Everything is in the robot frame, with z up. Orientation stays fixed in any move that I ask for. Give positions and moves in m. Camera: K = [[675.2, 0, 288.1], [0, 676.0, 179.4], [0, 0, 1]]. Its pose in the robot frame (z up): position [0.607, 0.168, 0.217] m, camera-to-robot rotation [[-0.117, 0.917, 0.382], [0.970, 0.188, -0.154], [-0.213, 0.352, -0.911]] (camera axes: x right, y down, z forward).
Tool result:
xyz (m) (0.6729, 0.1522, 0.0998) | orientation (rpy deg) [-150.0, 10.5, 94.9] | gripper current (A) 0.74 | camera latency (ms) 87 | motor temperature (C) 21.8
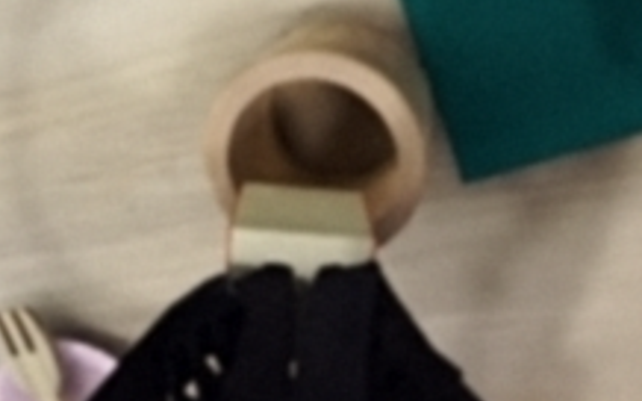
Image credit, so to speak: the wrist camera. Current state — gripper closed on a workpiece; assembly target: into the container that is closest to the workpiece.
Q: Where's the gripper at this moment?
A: (0.6729, 0.1522, 0.0998)
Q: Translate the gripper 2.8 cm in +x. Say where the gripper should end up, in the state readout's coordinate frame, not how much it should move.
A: (0.7009, 0.1522, 0.0998)
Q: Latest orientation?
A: [-150.0, 10.5, 94.9]
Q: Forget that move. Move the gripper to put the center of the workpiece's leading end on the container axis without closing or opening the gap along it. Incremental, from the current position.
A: (-0.0161, -0.0014, 0.0000)
